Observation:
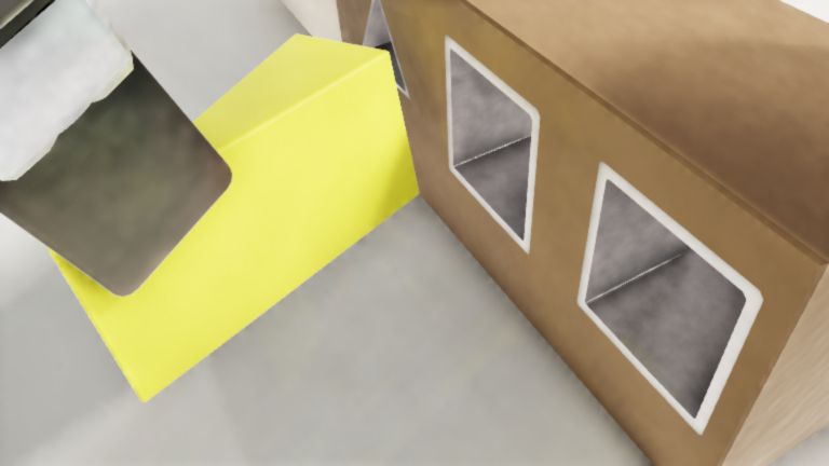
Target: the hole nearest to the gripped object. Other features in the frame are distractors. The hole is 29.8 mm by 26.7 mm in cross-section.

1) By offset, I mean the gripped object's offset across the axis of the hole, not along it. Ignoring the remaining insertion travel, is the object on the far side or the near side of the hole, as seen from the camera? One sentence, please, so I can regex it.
It is on the far side.
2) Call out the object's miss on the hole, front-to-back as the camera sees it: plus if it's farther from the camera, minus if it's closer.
+3.8 mm
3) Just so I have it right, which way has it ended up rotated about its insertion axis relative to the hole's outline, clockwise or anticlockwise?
Anticlockwise
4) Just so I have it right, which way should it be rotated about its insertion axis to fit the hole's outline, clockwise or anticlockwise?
Clockwise
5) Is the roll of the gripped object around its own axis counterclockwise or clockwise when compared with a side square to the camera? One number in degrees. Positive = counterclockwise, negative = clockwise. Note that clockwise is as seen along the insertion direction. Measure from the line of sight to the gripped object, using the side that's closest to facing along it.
-29
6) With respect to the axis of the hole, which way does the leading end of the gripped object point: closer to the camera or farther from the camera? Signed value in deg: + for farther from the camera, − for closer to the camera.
16
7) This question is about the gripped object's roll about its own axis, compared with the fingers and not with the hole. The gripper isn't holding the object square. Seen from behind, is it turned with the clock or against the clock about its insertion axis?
It's turned against the clock.
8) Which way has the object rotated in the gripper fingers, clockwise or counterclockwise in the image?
Counterclockwise
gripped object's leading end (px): [358, 113]
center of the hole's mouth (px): [487, 146]
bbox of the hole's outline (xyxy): [449, 47, 532, 241]
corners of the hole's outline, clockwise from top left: [449, 47], [532, 116], [523, 241], [453, 168]
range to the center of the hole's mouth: 13.6 cm
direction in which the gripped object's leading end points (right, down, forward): [0.67, -0.52, 0.52]
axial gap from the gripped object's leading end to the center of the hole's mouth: 20.7 mm
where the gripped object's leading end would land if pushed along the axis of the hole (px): [454, 78]
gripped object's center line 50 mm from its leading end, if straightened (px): [84, 212]
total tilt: 19 degrees
